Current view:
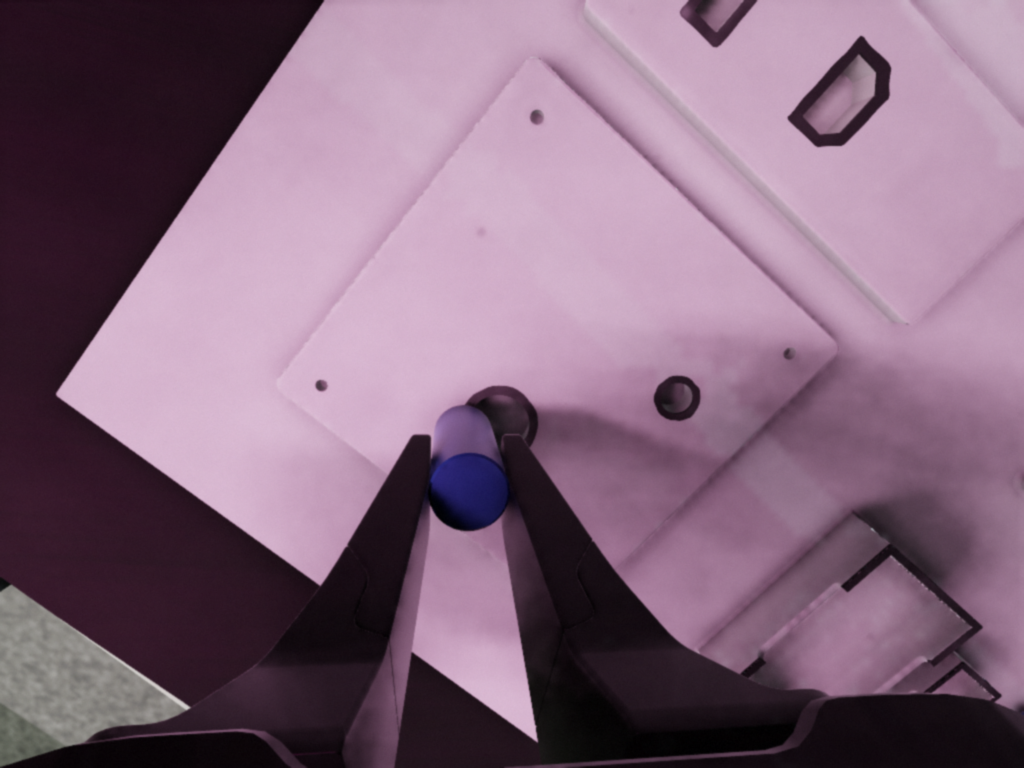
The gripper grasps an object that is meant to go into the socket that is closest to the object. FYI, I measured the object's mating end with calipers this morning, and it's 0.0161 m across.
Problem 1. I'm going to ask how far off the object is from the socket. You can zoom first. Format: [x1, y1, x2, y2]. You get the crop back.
[360, 340, 560, 540]
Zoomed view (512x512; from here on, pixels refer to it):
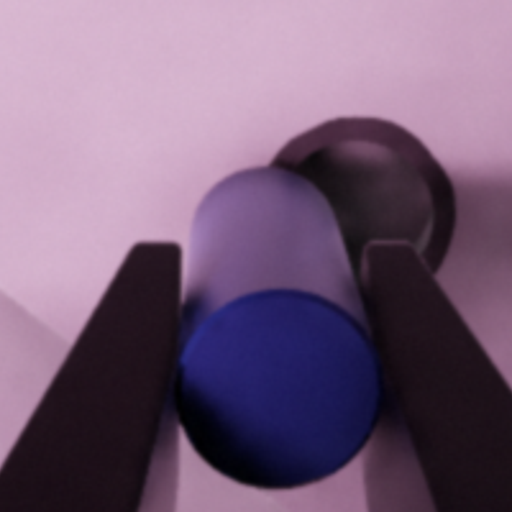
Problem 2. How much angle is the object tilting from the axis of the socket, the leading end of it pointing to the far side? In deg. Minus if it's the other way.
+7
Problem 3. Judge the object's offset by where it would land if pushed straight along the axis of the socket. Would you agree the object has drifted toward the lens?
No
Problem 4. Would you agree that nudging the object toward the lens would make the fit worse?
No
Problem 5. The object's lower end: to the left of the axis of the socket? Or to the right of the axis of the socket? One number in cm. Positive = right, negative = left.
-0.93
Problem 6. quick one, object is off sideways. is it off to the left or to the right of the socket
to the left
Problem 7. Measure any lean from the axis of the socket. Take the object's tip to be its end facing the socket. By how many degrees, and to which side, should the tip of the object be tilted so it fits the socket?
6° to the right
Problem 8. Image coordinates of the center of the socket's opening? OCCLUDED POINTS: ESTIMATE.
(355, 216)
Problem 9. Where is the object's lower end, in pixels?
(264, 238)
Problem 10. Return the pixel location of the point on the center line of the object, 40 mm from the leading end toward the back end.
(274, 351)
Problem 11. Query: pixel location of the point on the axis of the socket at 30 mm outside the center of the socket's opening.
(343, 322)
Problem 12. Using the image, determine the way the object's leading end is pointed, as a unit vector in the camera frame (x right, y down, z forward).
[-0.10, -0.15, 0.98]
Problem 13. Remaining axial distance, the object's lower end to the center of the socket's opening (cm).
0.16 cm
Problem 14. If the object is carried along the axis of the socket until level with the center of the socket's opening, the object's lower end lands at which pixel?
(265, 233)
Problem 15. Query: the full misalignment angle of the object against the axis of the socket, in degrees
9 deg
